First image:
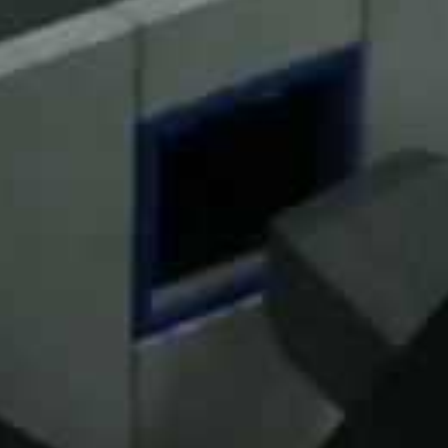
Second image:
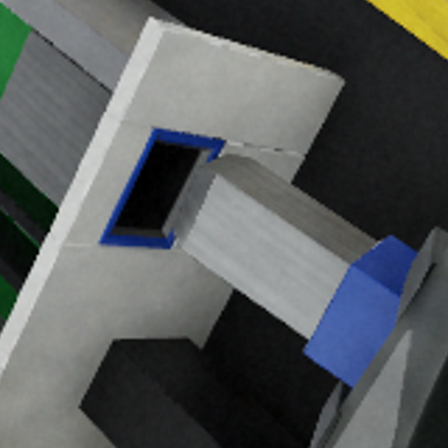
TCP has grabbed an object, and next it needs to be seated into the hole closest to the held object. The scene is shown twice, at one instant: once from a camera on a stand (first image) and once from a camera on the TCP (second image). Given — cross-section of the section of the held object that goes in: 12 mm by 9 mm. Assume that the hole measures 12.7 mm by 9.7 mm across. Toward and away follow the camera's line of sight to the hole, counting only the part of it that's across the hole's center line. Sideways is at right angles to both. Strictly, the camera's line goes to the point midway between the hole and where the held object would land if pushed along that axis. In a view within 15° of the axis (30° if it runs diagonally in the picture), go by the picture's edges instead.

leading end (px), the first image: [333, 222]
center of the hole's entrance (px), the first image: [249, 192]
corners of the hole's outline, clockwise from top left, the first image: [160, 141], [339, 75], [334, 241], [158, 310]
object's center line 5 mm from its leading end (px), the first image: [389, 276]
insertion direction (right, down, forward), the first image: [-0.65, -0.36, 0.67]
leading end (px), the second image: [198, 191]
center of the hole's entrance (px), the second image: [163, 192]
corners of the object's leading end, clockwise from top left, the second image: [197, 162], [230, 148], [199, 217], [166, 234]
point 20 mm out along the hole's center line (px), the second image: [264, 279]
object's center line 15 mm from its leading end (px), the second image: [293, 256]
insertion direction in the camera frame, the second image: [-0.65, -0.54, 0.53]
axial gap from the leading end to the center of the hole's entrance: 4 mm
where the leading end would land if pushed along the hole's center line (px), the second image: [179, 175]
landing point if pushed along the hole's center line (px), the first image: [285, 198]
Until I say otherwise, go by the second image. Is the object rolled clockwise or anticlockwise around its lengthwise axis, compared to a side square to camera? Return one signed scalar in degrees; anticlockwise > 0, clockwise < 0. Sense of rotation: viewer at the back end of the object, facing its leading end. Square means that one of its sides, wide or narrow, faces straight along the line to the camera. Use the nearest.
30
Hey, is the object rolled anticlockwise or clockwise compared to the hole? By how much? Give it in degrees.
12° anticlockwise
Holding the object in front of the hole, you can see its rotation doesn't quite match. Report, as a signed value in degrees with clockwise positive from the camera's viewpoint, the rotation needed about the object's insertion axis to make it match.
+12 degrees
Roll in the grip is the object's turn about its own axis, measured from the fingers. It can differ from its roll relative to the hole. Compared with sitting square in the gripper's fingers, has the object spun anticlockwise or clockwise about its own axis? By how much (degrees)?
13° anticlockwise
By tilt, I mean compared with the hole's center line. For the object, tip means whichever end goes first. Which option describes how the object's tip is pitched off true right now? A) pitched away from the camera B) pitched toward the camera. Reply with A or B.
B
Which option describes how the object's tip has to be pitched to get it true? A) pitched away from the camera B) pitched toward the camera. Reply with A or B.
A
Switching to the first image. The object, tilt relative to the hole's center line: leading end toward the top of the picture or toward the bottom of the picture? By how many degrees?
15° up
